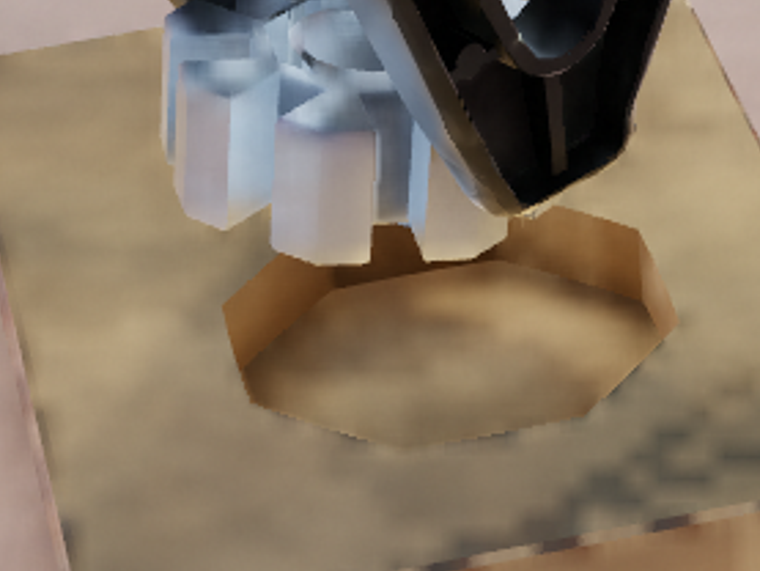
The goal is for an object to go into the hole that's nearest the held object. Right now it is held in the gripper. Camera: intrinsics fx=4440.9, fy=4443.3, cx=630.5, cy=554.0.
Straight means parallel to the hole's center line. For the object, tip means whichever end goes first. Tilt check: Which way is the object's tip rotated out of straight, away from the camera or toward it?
The tip is rotated 4° toward the camera.
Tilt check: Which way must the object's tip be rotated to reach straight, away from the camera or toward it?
The tip must be rotated 4° away from the camera.
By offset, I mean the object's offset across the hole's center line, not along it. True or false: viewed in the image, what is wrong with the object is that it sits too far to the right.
False
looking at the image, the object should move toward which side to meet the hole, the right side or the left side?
the right side
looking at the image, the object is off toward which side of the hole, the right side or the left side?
the left side
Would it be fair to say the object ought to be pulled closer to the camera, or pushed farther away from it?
pulled
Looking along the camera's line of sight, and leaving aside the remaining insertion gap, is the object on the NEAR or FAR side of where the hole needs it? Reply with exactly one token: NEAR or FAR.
FAR
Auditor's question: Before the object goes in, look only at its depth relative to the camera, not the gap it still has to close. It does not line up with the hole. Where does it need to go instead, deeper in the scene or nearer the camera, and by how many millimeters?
Nearer the camera, 5.8 mm
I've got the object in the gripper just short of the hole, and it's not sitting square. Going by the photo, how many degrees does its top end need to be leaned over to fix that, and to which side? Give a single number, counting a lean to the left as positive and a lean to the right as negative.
9°
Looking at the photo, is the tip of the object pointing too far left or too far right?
It's pointing too far left.
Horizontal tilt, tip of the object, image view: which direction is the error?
Left
